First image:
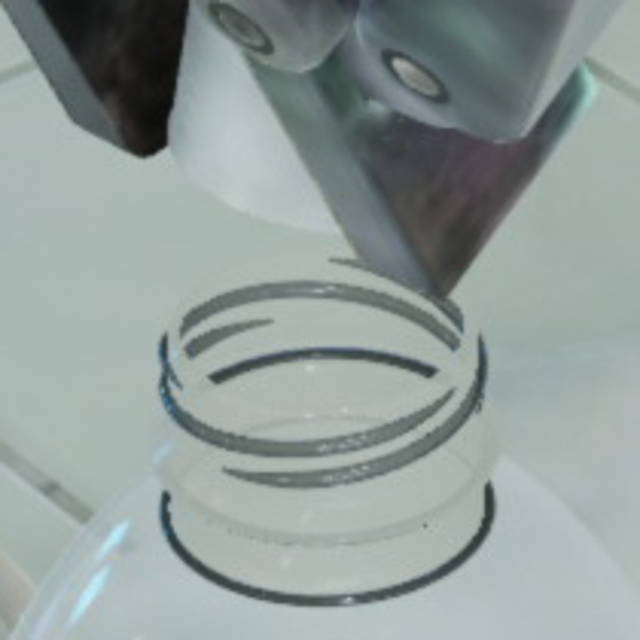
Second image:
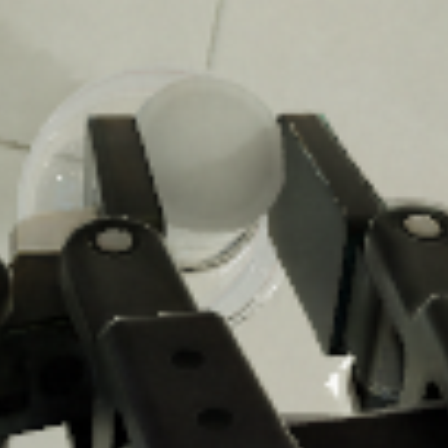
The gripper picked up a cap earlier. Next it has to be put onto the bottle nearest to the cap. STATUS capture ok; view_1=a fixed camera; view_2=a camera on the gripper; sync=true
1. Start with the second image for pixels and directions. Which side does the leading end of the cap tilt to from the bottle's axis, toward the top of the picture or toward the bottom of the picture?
down
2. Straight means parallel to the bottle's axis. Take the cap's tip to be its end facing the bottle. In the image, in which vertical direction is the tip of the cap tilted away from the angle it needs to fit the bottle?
Down
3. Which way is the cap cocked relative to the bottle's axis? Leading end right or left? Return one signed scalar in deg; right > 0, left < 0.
-4
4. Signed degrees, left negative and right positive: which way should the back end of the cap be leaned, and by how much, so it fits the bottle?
-4°
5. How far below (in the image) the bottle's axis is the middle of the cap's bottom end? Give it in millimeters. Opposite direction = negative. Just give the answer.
-4
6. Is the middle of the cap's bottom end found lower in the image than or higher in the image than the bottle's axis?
higher
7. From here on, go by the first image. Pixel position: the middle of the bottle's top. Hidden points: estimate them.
[321, 325]
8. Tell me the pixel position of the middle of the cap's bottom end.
[333, 156]
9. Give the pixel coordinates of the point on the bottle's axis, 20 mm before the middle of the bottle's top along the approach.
[314, 105]
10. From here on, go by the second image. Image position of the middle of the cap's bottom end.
[192, 171]
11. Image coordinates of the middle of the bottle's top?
[193, 198]
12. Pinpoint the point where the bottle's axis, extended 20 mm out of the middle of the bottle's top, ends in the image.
[210, 195]
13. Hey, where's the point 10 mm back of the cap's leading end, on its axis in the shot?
[205, 157]
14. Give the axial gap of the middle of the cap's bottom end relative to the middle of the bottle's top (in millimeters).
13
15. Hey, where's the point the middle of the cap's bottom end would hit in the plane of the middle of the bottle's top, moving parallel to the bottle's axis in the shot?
[182, 175]
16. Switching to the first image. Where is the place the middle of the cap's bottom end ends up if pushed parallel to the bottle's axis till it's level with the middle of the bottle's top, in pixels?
[338, 294]
